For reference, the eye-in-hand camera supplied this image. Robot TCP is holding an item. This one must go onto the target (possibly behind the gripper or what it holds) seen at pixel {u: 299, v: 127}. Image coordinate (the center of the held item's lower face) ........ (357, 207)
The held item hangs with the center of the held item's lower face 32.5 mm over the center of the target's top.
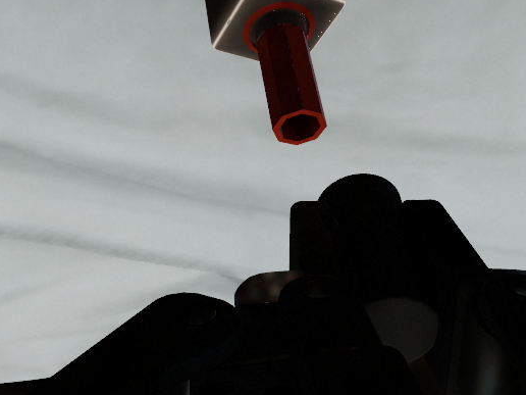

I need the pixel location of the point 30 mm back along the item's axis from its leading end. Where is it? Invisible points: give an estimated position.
(385, 313)
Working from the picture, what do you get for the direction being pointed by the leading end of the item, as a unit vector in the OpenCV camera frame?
[0.01, -0.62, 0.79]
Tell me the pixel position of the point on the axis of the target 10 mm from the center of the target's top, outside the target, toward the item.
(306, 161)
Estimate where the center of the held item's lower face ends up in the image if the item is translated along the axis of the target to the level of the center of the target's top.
(328, 86)
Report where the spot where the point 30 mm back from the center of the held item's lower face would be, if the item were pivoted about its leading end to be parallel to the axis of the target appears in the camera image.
(391, 344)
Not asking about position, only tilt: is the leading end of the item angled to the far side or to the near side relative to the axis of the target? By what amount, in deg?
far side, 18°
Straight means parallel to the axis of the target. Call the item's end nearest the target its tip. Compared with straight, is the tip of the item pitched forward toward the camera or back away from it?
The tip is pitched back away from the camera.
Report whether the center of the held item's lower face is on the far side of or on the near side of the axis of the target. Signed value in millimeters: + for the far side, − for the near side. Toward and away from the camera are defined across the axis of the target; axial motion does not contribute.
-11.6
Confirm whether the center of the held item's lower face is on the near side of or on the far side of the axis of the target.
near side
